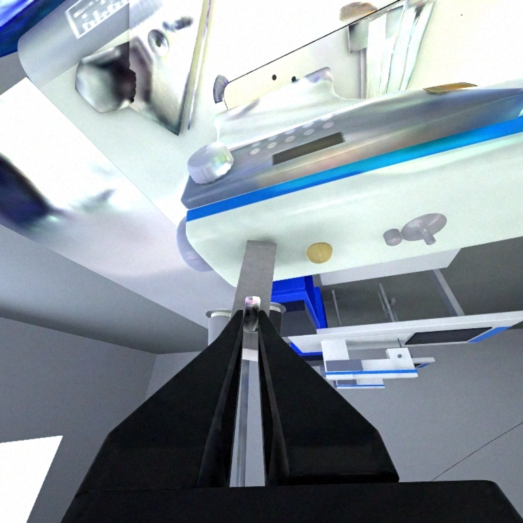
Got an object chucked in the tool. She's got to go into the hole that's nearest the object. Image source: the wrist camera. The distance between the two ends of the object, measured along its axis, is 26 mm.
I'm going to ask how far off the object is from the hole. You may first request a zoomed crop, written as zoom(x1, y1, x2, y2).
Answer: zoom(210, 260, 310, 360)
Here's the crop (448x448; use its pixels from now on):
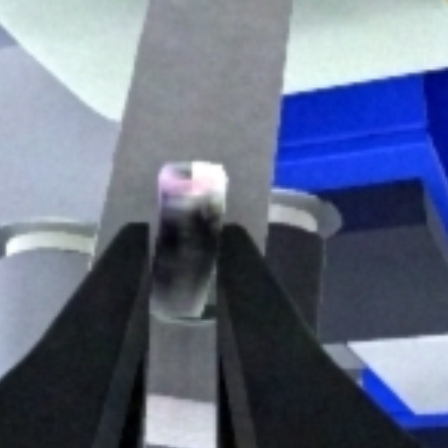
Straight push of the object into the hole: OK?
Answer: No. Swing the object's rear end 14 degrees toward the viewer, pivoting on its leading end. Move the object 3 mm to the right and 6 mm away from the viewer. Then push it straight in.
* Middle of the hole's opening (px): (195, 295)
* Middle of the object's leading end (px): (175, 302)
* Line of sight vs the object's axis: 31 degrees
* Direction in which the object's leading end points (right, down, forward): [-0.11, 0.74, 0.66]
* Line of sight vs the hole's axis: 17 degrees
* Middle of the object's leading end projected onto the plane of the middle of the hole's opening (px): (173, 333)
